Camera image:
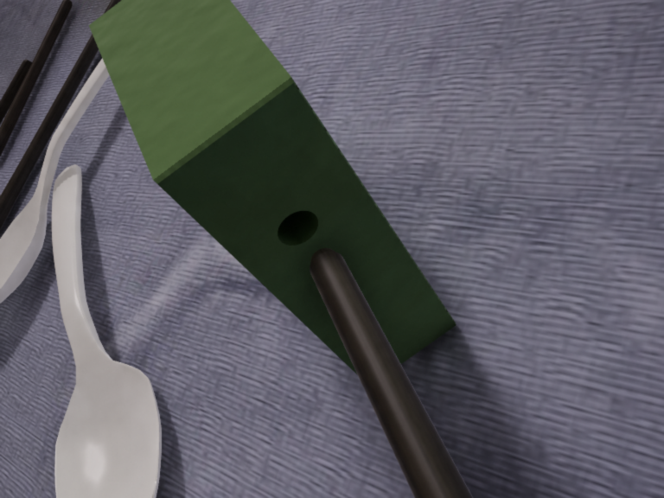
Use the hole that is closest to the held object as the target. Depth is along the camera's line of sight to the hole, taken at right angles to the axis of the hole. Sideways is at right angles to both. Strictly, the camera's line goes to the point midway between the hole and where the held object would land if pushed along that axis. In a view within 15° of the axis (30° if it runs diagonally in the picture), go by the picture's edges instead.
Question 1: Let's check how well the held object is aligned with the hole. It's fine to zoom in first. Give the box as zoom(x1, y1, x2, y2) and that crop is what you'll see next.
zoom(200, 140, 520, 460)
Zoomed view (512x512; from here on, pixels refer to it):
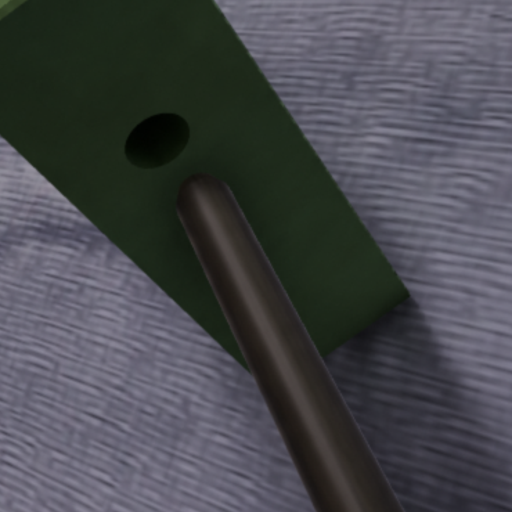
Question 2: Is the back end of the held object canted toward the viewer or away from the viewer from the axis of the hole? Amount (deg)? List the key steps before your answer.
If it were straight, the held object would be seen about 48° from end-on
It's seen about 47° from end-on
Its back end leans 48 - 47 = 1° toward the viewer, so its leading end points away from the viewer
=> toward, 1 degree
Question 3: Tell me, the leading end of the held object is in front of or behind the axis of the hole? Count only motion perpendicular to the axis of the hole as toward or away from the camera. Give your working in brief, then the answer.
Leading end at (196, 187), hole at (157, 141)
Gap along the axis ≈ 9.1 mm
Pushed straight in, it lands at (153, 119)
Its miss has a component of 21.0 px toward the viewer
Scale that way ≈ 8.44 px/mm
Offset = 21.0 / 8.44 = 2.5 mm
=> in front
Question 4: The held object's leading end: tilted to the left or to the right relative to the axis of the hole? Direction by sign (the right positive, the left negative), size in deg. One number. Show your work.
Leading end at (196, 187)
20 mm back along its center line: (296, 387)
If it were straight, that would be at (317, 380)
The difference has a component of 21.0 px to the left
At about 15.24 px/mm, that's 21.0 / 15.24 = 1.4 mm
Its back end leans asin(1.4 / 20) = 4° that way, so its leading end points to the right
=> +4
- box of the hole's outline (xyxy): [124, 113, 189, 168]
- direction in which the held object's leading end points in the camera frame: [-0.34, -0.64, 0.69]
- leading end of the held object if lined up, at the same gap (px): (200, 210)
